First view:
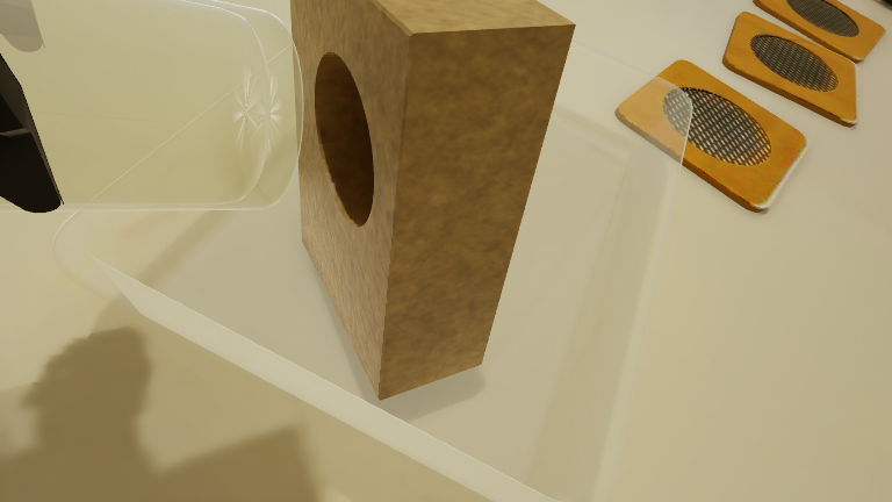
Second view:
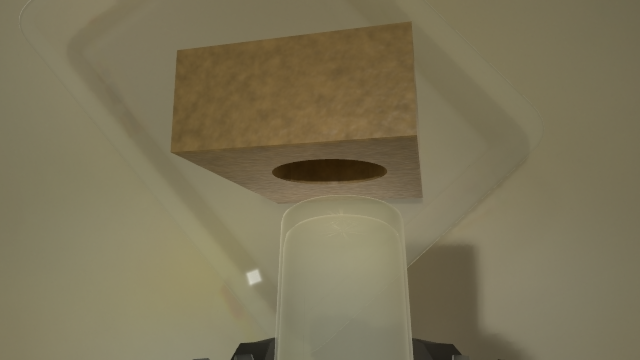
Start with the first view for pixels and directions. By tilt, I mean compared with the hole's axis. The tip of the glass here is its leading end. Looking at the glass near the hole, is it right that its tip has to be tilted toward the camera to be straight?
Yes
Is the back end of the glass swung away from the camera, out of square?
No
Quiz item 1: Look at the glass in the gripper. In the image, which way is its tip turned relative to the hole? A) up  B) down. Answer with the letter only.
B
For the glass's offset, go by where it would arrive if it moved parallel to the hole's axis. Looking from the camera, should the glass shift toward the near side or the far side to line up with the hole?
Far side
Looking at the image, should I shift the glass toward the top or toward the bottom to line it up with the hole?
Shift it toward the bottom of the image.
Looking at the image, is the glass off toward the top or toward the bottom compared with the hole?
It's off toward the top of the image.
